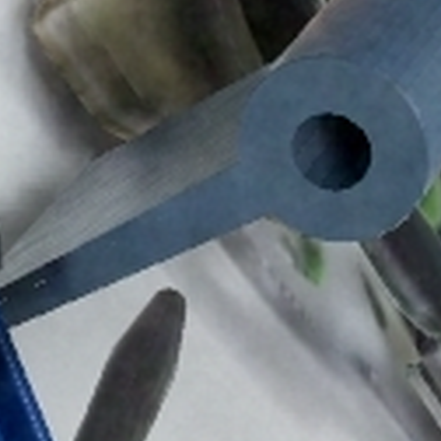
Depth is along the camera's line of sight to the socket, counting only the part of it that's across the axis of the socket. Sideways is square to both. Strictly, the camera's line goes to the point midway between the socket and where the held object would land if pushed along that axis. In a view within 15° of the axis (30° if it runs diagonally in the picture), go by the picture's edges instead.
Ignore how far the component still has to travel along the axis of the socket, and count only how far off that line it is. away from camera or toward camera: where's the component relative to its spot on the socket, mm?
away from camera, 11.4 mm
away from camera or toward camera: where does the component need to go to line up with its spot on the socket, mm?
toward camera, 11.4 mm
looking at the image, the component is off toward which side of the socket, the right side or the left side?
the left side
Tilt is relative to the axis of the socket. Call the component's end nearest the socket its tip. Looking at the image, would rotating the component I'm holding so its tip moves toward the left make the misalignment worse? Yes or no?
Yes
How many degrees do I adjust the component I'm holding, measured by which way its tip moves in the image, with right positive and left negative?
6.7°
